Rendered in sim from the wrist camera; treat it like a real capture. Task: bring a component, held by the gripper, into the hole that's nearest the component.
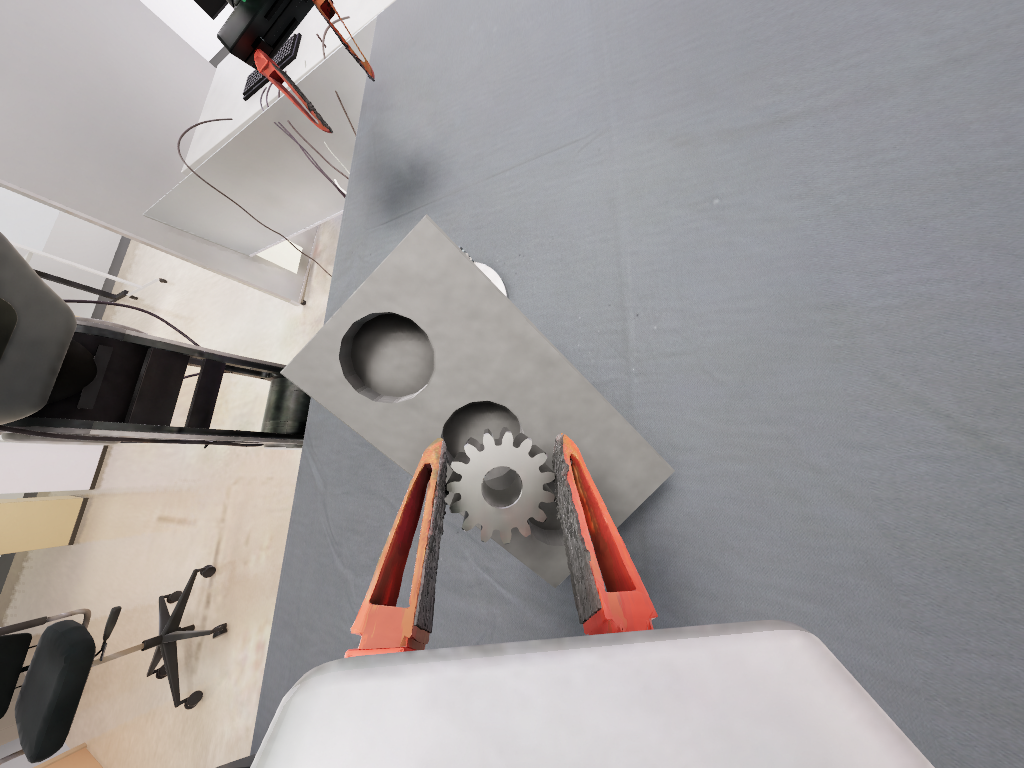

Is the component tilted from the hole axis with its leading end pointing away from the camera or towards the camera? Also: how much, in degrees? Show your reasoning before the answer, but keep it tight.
If it were straight, the component would be seen about 27° from end-on
It's seen about 12° from end-on
Its tail end leans 27 - 12 = 15° towards the camera, so its leading end points away from the camera
=> away, 15°
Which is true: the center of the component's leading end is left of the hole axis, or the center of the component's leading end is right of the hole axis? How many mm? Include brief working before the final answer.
Leading end at x=499, y=473, hole at x=482, y=441
Gap along the axis ≈ 32.0 mm
Pushed straight in, it lands at x=494, y=446
Its miss has a component of 10.8 px right
Scale that way ≈ 1.79 px/mm
Offset = 10.8 / 1.79 = 6.0 mm
=> right, 6.0 mm
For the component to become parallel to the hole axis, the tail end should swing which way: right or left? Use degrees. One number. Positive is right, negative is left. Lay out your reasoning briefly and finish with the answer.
Leading end at x=499, y=473
20 mm back along its center line: x=501, y=483
If it were straight, that would be at x=503, y=496
The difference has a component of 0.6 px left
At about 2.53 px/mm, that's 0.6 / 2.53 = 0.2 mm
Its tail end leans asin(0.2 / 20) = 1° that way, so its leading end points right
=> 1
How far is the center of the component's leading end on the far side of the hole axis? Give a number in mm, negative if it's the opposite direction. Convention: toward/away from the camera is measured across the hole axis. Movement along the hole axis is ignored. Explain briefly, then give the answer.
Leading end at x=499, y=473, hole at x=482, y=441
Gap along the axis ≈ 32.0 mm
Pushed straight in, it lands at x=494, y=446
Its miss has a component of 6.9 px away from the camera
Scale that way ≈ 1.68 px/mm
Offset = 6.9 / 1.68 = 4.1 mm
=> 4.1
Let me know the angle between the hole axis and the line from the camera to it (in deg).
21°
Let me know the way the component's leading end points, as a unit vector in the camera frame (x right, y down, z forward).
[-0.08, 0.08, 0.99]
